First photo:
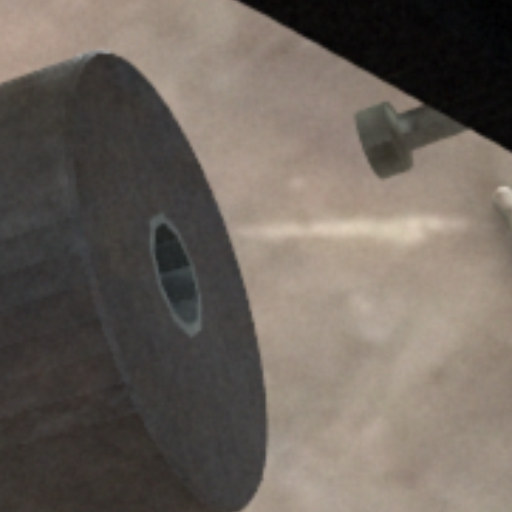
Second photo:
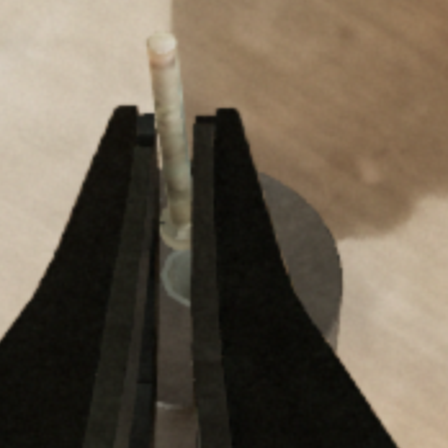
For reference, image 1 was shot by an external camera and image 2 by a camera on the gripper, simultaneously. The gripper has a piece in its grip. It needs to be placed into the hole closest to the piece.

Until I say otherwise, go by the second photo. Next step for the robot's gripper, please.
Swing the piece's tail end 2° away from the camera, pivoting on its leading end. Move the piece 1.9 mm right and 6.2 mm away from the camera. Then guide it straight in.
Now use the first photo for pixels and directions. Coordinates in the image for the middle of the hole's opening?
(176, 274)
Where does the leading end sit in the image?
(368, 146)
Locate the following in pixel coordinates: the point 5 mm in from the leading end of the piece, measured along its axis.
(422, 126)
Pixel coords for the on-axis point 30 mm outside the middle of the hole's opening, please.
(495, 177)
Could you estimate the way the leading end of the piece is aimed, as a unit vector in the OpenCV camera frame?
[-0.86, 0.35, 0.37]
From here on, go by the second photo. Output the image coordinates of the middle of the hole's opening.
(200, 274)
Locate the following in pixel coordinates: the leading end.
(184, 231)
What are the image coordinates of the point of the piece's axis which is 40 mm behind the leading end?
(161, 43)
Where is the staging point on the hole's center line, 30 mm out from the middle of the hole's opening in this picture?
(193, 154)
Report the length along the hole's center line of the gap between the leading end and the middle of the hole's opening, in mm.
21.0 mm
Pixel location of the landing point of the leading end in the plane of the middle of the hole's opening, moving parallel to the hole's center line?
(190, 310)
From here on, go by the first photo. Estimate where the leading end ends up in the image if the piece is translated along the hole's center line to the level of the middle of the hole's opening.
(147, 215)
